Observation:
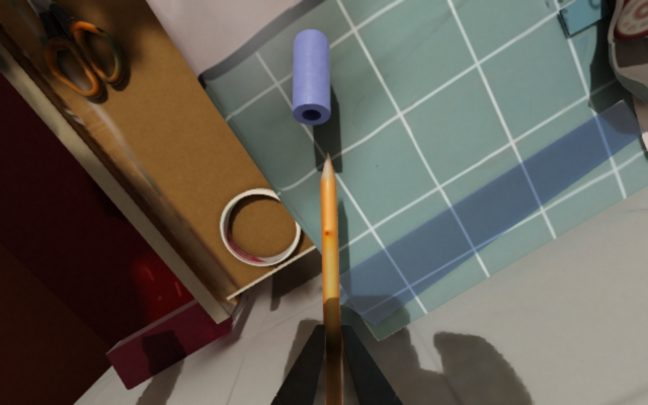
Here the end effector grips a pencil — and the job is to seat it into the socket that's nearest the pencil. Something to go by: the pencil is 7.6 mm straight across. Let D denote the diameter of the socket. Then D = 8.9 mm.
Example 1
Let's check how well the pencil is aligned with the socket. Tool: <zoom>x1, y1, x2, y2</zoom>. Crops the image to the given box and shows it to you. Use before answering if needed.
<zoom>240, 60, 380, 200</zoom>
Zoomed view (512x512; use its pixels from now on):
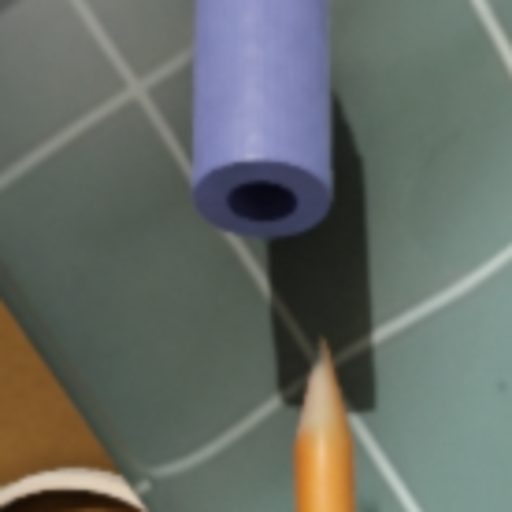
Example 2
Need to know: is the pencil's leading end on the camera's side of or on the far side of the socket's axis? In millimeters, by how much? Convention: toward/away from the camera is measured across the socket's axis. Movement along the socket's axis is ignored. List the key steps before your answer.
Leading end at (321, 336), socket at (262, 202)
Gap along the axis ≈ 15.8 mm
Pushed straight in, it lands at (320, 222)
Its miss has a component of 19.5 px away from the camera
Scale that way ≈ 4.32 px/mm
Offset = 19.5 / 4.32 = 4.5 mm
Final answer: 4.5 mm to the far side
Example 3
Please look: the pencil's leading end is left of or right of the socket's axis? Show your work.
Leading end at (321, 336), socket at (262, 202)
Gap along the axis ≈ 15.8 mm
Pushed straight in, it lands at (320, 222)
Its miss has a component of 57.9 px right
Scale that way ≈ 7.81 px/mm
Offset = 57.9 / 7.81 = 7.4 mm
Final answer: Right
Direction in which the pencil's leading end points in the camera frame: [-0.02, -1.00, 0.08]
